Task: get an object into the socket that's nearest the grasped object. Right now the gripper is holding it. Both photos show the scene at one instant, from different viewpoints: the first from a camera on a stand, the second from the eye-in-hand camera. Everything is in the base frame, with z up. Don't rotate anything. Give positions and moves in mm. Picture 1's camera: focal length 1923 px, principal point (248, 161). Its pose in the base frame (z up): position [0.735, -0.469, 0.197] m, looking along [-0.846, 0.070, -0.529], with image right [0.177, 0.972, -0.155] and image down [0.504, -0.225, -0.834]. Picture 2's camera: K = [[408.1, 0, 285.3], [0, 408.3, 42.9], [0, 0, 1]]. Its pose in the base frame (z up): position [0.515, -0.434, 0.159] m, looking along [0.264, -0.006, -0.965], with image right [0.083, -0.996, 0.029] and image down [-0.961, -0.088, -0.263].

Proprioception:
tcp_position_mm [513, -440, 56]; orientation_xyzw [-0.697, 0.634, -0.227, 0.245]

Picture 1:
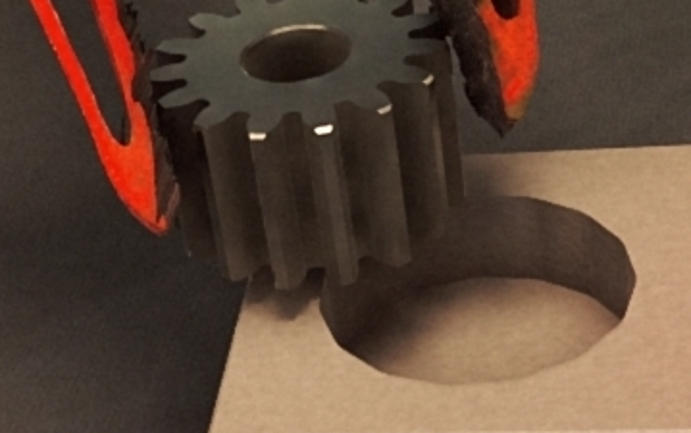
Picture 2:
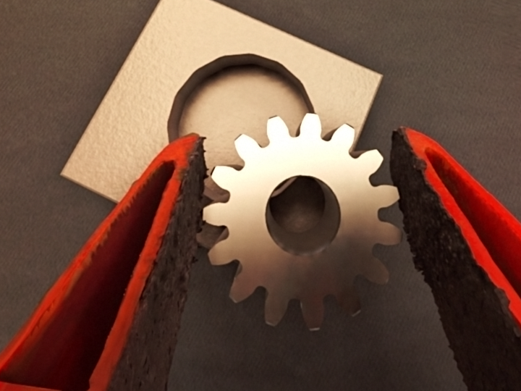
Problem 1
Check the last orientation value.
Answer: [-0.697, 0.634, -0.227, 0.245]
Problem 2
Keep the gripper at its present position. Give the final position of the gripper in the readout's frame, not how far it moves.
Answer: [513, -440, 56]
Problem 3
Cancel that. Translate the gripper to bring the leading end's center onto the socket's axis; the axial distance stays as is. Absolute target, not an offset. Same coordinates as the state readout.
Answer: [532, -423, 56]
